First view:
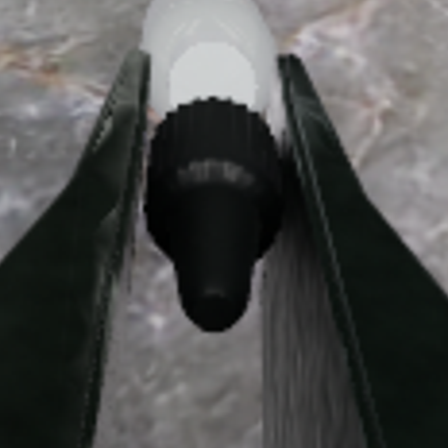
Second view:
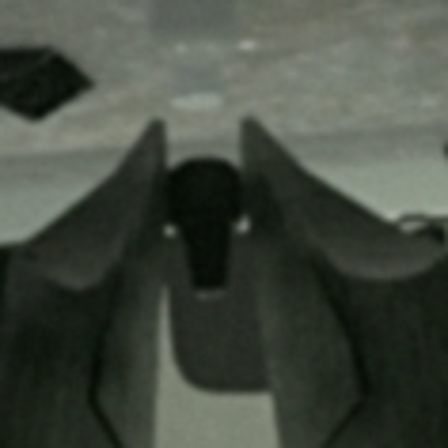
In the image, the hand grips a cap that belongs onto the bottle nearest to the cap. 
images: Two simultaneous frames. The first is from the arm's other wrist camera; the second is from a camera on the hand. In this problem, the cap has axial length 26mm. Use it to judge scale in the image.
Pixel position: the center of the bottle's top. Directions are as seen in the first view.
(212, 87)

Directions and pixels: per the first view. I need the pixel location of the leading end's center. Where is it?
(213, 153)

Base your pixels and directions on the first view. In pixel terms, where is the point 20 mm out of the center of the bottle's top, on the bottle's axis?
(219, 124)

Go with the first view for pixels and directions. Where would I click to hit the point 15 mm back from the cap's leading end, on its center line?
(213, 240)

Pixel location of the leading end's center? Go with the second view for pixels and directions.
(202, 174)

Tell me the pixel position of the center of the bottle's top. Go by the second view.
(198, 102)

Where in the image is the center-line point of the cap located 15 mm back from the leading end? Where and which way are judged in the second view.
(207, 241)

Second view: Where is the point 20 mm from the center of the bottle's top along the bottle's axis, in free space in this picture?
(202, 194)

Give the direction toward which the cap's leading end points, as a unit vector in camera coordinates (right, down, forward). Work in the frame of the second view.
[-0.07, -0.84, 0.54]

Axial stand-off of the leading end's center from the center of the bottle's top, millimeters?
16 mm

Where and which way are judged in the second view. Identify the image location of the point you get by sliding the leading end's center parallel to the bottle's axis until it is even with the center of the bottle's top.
(198, 97)

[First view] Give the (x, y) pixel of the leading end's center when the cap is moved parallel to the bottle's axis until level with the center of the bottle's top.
(208, 119)

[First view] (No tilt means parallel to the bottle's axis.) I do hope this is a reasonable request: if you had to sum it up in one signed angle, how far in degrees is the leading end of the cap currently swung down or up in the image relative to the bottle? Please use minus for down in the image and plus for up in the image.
+20°

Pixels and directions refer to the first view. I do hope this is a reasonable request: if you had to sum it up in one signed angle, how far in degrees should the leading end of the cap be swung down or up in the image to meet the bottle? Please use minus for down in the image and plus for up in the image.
-20°

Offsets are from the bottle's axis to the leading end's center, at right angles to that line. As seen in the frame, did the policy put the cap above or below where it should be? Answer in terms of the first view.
Below

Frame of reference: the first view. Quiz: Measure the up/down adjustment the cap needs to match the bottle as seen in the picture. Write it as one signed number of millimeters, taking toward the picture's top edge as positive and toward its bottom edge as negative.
+4 mm

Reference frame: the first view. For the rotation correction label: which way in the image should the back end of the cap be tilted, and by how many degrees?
Right, 2°

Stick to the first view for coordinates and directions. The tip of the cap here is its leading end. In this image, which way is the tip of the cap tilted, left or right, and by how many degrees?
Right, 2 degrees
